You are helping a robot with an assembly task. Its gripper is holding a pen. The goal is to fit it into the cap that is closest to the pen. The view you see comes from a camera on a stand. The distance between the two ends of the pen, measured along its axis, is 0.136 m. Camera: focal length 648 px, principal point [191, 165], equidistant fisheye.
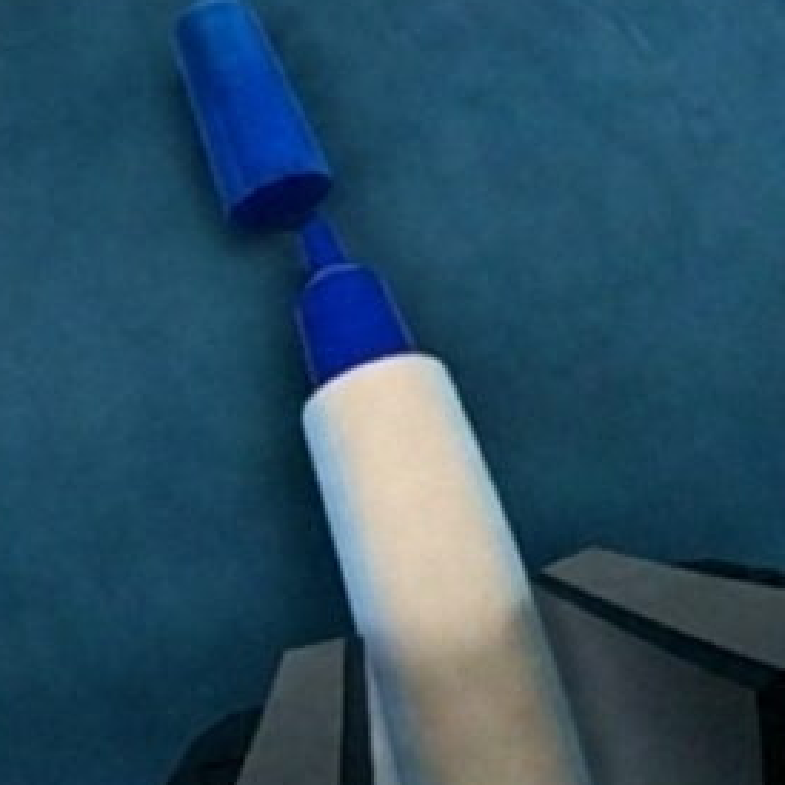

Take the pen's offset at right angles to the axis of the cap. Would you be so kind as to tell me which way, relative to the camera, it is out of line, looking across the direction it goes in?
Toward the camera
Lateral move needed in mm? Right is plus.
-2.6 mm
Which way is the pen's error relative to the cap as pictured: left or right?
Right
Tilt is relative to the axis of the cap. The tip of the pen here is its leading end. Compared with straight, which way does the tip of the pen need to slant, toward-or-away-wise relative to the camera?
Toward the camera
